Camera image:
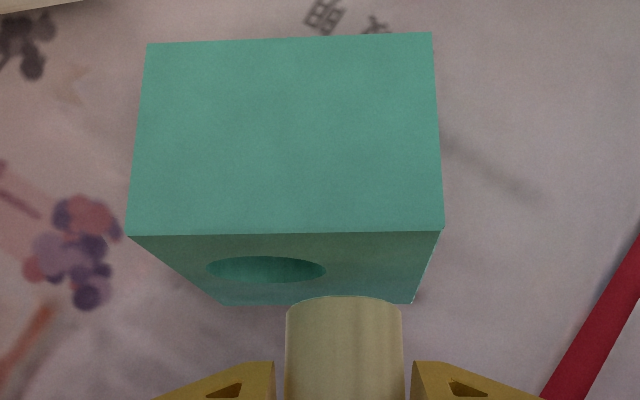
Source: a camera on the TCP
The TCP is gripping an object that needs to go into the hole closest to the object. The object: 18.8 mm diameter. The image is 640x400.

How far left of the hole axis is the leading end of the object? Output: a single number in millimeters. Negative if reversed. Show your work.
Leading end at [343, 311], hole at [266, 270]
Gap along the axis ≈ 6.3 mm
Pushed straight in, it lands at [343, 274]
Its miss has a component of 77.0 px right
Scale that way ≈ 5.97 px/mm
Offset = 77.0 / 5.97 = 12.9 mm
So: -12.9
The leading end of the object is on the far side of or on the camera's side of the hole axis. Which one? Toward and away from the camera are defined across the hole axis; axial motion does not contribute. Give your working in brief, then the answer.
Leading end at [343, 311], hole at [266, 270]
Gap along the axis ≈ 6.3 mm
Pushed straight in, it lands at [343, 274]
Its miss has a component of 2.3 px away from the camera
Scale that way ≈ 1.32 px/mm
Offset = 2.3 / 1.32 = 1.7 mm
So: Far side
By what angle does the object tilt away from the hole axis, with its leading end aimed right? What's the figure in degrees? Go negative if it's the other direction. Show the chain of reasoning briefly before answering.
Leading end at [343, 311]
10 mm back along its center line: [344, 373]
If it were straight, that would be at [344, 374]
The difference has a component of 0.5 px left
At about 6.29 px/mm, that's 0.5 / 6.29 = 0.1 mm
Its back end leans asin(0.1 / 10) = 1° that way, so its leading end points right
So: 1
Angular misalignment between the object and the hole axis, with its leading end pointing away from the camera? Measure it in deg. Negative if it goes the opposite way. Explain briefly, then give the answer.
If it were straight, the object would be seen about 81° from end-on
It's seen about 74° from end-on
Its back end leans 81 - 74 = 7° towards the camera, so its leading end points away from the camera
So: 7
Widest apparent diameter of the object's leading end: 115 px
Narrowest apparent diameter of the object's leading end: 32 px
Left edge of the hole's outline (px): [205, 270]
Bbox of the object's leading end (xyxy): [286, 294, 400, 326]
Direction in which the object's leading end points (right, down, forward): [0.01, -0.89, 0.45]
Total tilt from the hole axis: 7°
